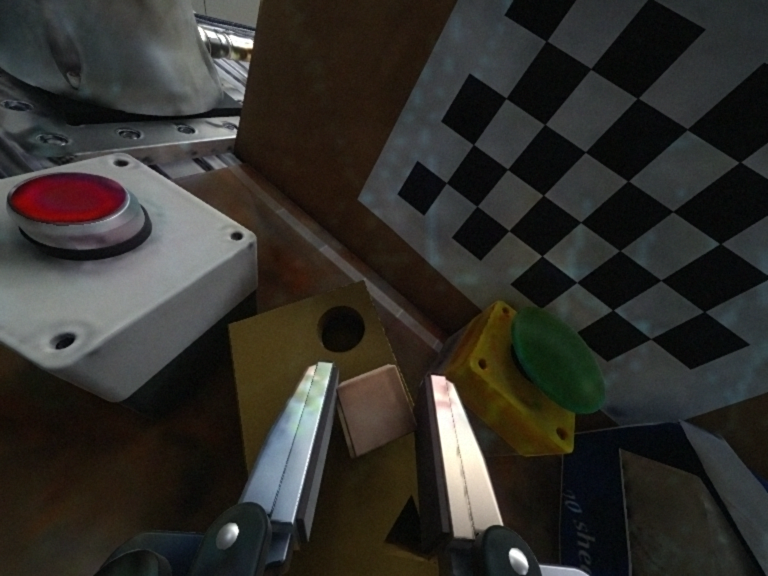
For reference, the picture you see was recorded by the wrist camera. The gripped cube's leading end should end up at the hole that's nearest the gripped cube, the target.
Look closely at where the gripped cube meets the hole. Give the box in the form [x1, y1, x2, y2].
[320, 290, 500, 470]
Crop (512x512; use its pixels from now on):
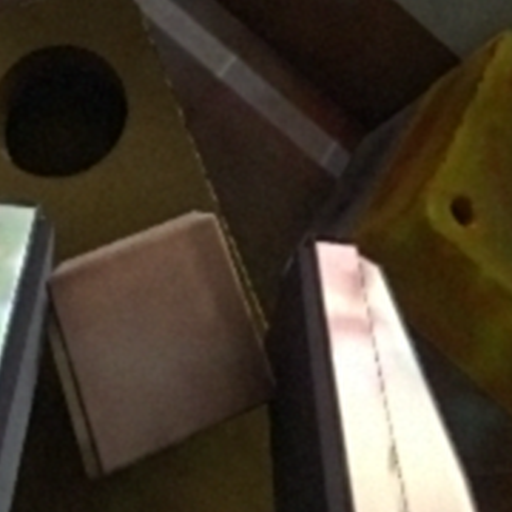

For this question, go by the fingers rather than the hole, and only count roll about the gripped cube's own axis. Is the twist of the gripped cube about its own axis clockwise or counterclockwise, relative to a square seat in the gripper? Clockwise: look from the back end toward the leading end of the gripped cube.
counterclockwise

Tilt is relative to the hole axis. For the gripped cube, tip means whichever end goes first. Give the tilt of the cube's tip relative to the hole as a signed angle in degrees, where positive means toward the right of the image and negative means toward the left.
-4°

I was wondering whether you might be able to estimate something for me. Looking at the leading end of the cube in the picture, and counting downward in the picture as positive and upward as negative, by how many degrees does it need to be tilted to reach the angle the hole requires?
+9°

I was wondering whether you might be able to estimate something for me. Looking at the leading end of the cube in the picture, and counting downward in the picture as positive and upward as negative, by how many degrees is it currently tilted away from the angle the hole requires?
-9°

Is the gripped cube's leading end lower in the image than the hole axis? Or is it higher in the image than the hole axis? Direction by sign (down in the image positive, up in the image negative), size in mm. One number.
-5.7

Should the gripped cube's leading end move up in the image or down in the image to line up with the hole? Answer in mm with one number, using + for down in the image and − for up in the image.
+5.7

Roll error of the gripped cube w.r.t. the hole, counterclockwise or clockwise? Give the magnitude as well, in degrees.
1 deg clockwise
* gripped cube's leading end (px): [152, 310]
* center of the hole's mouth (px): [140, 357]
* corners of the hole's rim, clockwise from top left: [40, 308], [184, 248], [244, 408], [89, 481]
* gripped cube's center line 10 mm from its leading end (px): [156, 323]
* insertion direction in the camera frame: [-0.03, 0.43, 0.90]
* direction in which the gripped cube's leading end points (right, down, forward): [-0.09, 0.28, 0.96]

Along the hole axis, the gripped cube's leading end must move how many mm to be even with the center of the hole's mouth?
Can't tell exactly from nearly end-on: about 0 to 10 mm. A look from the side would help.
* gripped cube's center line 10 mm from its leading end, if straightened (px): [151, 308]
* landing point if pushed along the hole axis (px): [153, 311]
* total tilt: 10 deg
